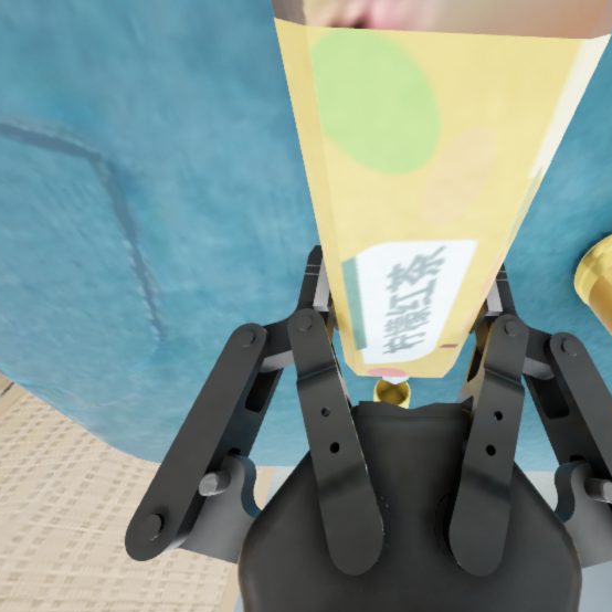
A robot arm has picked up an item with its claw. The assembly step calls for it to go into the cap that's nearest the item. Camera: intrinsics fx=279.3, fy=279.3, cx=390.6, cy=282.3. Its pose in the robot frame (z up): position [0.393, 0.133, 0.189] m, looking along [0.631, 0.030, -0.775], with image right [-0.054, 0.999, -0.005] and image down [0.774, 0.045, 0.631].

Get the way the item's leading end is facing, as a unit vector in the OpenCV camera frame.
[-0.03, 0.65, 0.76]
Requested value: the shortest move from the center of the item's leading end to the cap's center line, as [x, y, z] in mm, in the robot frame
[0.0, -0.4, -3.4]
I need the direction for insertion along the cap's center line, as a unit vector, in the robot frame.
[1.00, 0.01, 0.00]
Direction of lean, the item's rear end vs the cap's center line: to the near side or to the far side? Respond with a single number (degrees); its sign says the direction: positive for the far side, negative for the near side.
-11
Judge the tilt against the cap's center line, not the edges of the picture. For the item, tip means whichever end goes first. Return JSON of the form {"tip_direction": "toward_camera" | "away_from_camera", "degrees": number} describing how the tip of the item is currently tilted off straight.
{"tip_direction": "away_from_camera", "degrees": 11}
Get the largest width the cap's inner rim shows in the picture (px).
32 px
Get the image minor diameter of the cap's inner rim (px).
29 px
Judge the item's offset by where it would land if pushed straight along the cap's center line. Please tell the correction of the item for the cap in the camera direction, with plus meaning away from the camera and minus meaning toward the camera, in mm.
+3 mm
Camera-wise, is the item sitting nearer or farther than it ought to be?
nearer
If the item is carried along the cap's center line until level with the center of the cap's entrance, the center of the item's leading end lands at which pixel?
(392, 394)
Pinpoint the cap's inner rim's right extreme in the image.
(408, 391)
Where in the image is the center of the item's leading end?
(395, 367)
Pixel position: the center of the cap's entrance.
(392, 390)
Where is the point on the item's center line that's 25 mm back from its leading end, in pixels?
(397, 351)
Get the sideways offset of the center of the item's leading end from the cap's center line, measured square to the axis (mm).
3 mm
